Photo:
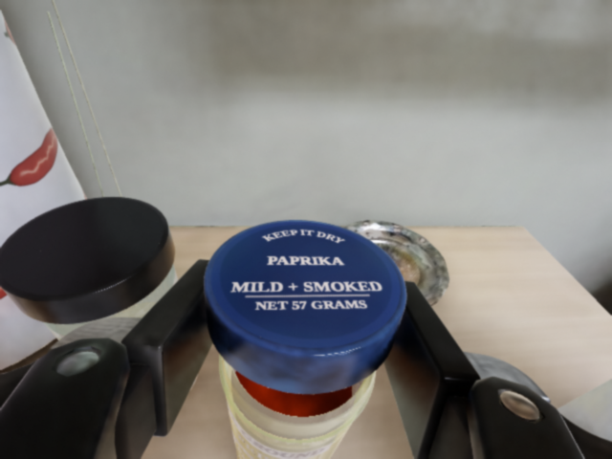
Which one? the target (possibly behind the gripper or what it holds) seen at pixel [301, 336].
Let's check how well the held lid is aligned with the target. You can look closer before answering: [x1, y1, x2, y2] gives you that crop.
[150, 119, 490, 459]
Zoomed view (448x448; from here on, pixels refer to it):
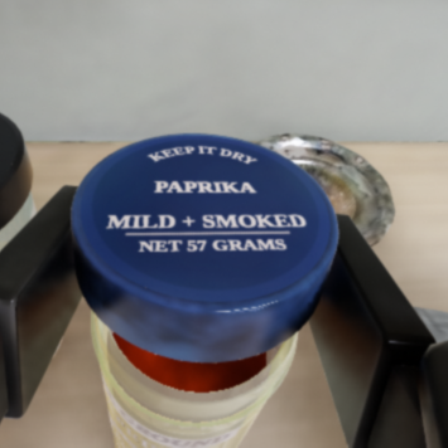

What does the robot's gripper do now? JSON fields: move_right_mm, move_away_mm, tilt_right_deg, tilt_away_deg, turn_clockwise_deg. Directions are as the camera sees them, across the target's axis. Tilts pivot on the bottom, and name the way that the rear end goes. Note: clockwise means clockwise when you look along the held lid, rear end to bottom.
{"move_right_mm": 1.2, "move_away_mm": -3.2, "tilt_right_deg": 2, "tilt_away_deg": -9, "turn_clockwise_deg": 0}

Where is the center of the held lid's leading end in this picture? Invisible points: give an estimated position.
(201, 243)

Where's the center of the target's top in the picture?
(199, 286)

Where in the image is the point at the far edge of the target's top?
(212, 208)

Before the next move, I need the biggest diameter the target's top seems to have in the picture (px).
209

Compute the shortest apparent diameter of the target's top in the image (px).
194

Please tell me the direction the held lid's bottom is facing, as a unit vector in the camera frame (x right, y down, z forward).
[-0.08, 0.85, 0.53]

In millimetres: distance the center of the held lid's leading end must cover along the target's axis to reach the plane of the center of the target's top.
11.6 mm

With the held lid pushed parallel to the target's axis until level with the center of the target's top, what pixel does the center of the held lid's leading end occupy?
(196, 273)
